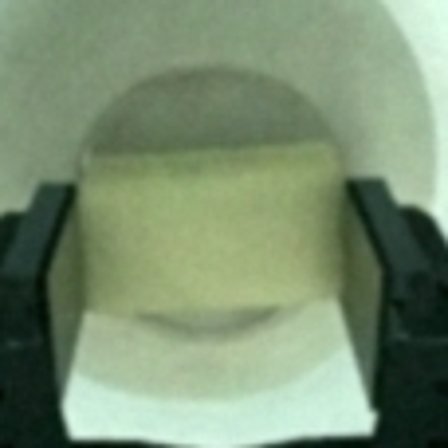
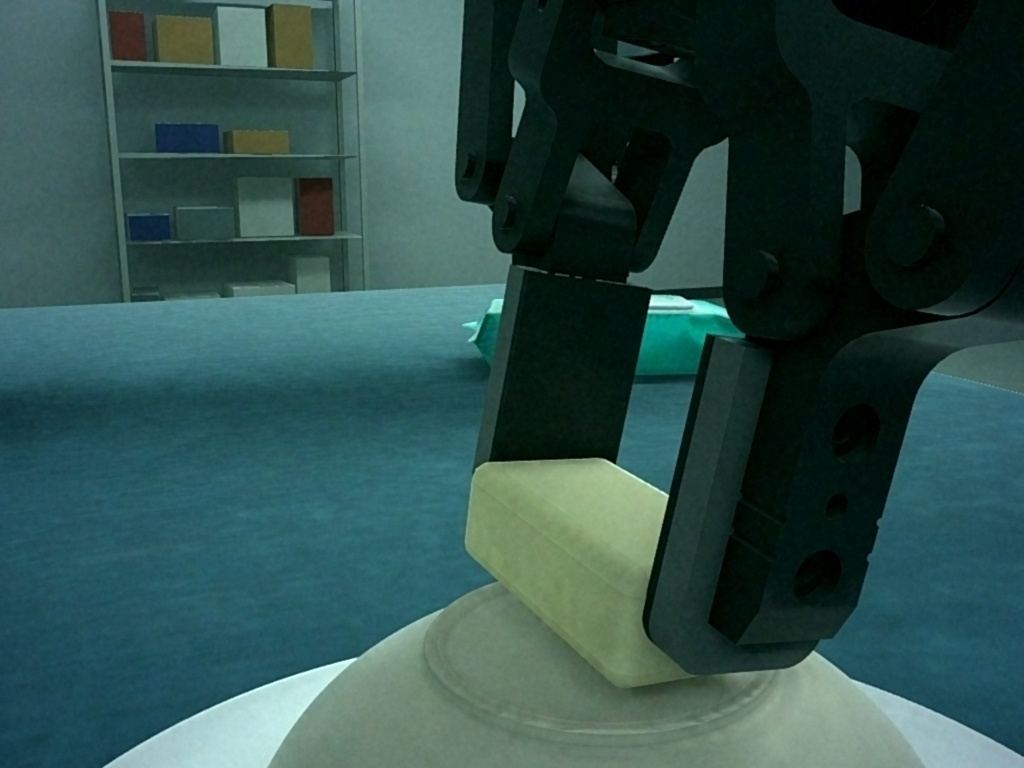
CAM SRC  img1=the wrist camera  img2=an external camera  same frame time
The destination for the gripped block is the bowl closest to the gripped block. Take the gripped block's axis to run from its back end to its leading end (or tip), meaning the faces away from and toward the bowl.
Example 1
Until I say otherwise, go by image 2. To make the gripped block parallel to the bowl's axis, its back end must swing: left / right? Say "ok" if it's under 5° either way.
left

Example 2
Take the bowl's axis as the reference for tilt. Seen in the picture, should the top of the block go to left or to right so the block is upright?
left

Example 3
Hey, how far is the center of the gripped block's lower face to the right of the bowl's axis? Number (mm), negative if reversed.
0.4

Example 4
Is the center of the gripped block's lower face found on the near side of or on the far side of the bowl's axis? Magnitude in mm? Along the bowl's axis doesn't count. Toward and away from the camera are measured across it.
near side, 0.1 mm

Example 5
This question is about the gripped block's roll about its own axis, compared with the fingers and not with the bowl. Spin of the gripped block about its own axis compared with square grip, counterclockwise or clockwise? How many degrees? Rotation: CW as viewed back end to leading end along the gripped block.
counterclockwise, 3°
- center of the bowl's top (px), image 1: (209, 205)
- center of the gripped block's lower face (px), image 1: (210, 214)
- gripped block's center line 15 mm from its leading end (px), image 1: (212, 245)
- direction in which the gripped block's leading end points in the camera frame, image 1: [0.02, -0.20, 0.98]
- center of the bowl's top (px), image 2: (599, 642)
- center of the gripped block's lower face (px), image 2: (602, 607)
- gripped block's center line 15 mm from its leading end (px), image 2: (617, 506)
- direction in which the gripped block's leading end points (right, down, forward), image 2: [-0.12, 0.97, 0.22]
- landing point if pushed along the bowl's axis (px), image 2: (601, 642)
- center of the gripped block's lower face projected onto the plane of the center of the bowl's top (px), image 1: (208, 207)
